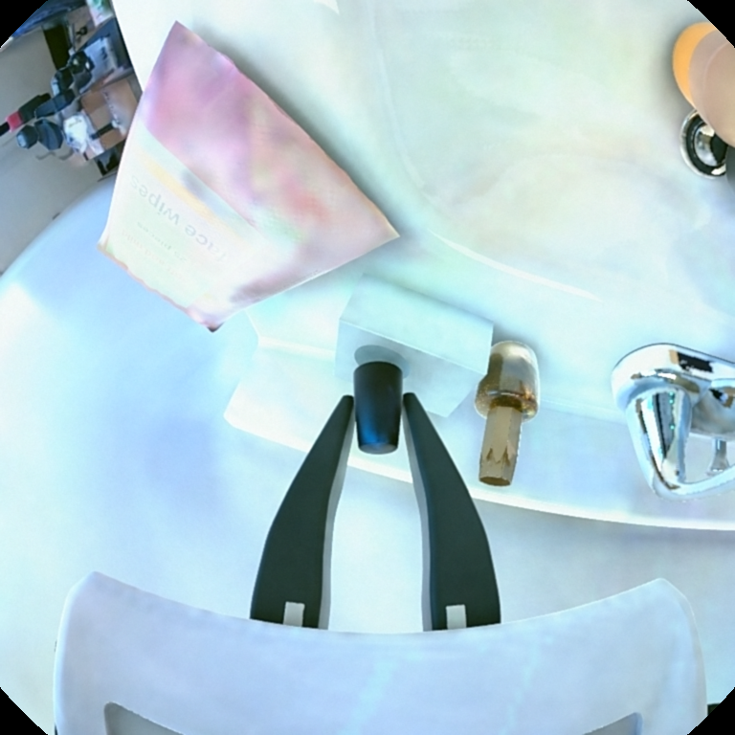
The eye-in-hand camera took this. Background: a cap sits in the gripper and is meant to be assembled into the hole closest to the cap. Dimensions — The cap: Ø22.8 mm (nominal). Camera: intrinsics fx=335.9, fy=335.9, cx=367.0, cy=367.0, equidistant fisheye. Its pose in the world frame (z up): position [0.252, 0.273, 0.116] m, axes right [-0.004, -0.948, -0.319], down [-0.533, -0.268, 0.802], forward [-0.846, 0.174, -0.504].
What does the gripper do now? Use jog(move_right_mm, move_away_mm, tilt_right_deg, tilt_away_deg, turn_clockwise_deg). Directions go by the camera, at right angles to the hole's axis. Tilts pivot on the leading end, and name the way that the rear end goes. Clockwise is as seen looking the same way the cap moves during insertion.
jog(-0.1, 0.3, -17, 4, 0)
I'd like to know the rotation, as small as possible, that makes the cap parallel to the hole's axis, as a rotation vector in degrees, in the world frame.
[-18, -1, 0]
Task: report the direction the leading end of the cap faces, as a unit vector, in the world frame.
[-0.02, 0.30, -0.95]
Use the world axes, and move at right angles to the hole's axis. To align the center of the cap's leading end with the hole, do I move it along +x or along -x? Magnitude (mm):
0.3 mm -x
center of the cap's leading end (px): (378, 374)
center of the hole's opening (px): (381, 363)
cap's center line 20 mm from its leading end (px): (378, 414)
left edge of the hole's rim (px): (354, 353)
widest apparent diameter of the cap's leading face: 50 px
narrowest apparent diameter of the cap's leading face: 27 px
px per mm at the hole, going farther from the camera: 1.1
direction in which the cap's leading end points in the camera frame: [0.01, -0.84, 0.55]
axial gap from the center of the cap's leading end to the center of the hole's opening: 6.2 mm
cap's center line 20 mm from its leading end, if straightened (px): (363, 412)
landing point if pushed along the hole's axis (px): (382, 363)
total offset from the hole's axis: 0.3 mm
